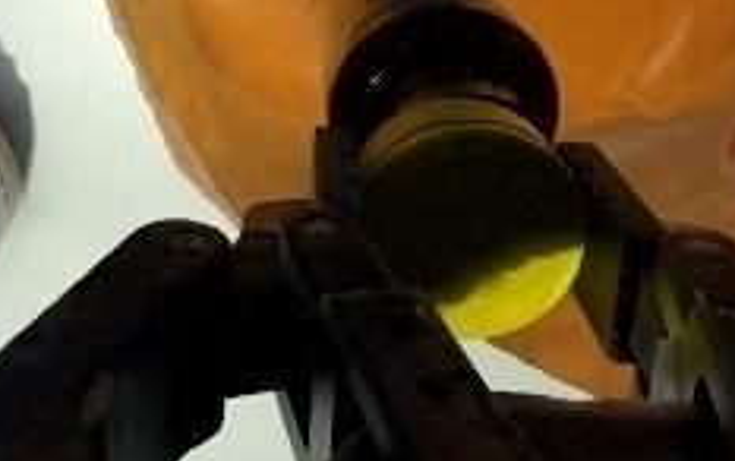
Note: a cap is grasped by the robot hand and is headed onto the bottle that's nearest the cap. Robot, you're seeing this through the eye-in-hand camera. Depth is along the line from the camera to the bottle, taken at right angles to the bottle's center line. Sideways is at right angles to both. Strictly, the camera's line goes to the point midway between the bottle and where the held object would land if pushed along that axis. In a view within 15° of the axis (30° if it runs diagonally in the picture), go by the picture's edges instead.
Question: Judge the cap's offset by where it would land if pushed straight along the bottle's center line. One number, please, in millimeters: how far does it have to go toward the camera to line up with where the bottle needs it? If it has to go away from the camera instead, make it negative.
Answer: +1.5 mm

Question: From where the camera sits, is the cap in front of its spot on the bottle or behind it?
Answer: behind

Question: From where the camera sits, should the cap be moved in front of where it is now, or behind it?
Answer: in front

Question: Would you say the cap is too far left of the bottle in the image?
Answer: Yes

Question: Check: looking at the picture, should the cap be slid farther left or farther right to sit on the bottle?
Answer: Farther right

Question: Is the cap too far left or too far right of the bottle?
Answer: left

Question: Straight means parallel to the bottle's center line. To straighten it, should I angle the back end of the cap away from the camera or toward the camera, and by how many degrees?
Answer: Away from the camera, 3 degrees

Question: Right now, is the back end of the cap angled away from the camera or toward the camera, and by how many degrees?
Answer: Toward the camera, 3 degrees
